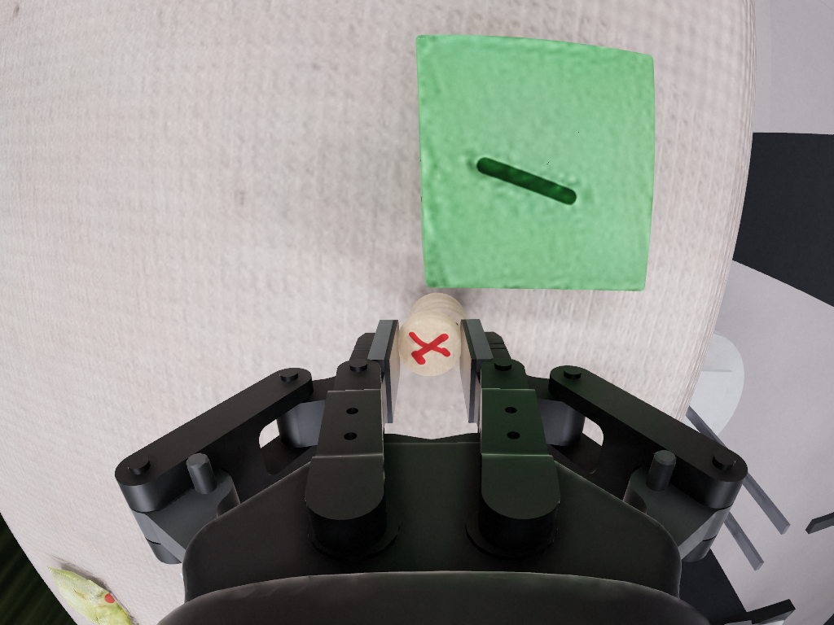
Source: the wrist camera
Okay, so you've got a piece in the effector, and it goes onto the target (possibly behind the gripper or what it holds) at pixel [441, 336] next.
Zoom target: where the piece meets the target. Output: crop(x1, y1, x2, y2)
crop(340, 230, 500, 390)
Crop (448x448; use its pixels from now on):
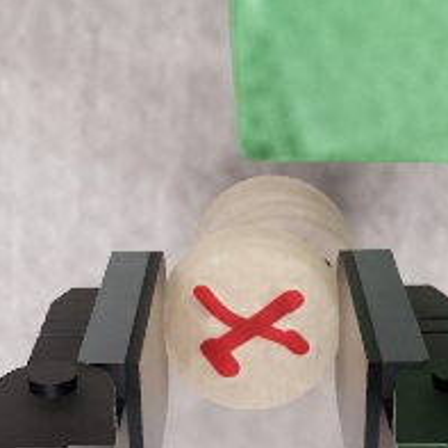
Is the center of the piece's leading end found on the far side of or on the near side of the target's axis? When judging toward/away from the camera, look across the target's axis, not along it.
Near side
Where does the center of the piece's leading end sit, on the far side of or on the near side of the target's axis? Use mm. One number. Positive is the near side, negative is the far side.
2
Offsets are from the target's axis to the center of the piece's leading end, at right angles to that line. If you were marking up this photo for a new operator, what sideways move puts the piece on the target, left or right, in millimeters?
Right, 4 mm
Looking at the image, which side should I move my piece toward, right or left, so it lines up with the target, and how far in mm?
Right, 4 mm
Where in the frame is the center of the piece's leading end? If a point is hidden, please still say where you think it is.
(251, 303)
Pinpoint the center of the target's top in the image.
(283, 297)
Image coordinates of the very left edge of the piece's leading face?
(166, 307)
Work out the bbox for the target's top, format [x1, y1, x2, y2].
[202, 219, 364, 371]
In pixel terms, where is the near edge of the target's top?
(280, 219)
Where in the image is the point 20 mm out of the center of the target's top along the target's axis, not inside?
(287, 359)
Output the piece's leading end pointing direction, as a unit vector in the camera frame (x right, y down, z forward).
[0.02, -0.33, 0.94]
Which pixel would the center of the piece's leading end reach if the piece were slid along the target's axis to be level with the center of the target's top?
(251, 286)
